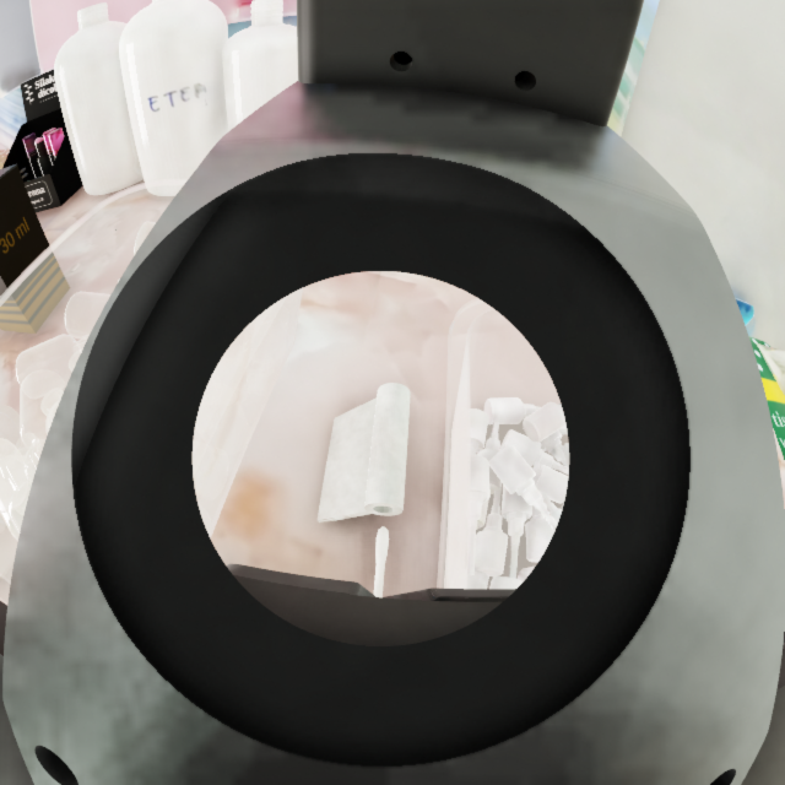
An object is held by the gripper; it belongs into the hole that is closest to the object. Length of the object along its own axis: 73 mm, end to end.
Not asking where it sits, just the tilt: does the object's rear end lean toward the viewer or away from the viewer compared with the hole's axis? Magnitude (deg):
0.1° away
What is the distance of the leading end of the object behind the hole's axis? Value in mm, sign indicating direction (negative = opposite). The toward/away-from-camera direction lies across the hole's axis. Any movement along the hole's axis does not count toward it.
4.8
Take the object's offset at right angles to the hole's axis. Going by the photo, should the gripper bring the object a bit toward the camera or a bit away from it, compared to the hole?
A bit toward the camera, 4.8 mm.
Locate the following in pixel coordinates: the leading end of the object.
(383, 527)
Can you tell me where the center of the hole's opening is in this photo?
(383, 509)
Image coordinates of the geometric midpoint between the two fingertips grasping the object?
(376, 617)
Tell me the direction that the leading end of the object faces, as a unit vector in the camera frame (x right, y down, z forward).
[0.07, -0.80, 0.59]
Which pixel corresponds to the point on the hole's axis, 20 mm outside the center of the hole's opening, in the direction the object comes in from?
(378, 568)
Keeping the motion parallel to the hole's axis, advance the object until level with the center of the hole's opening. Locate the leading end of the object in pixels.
(384, 514)
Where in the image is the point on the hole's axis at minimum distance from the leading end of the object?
(382, 522)
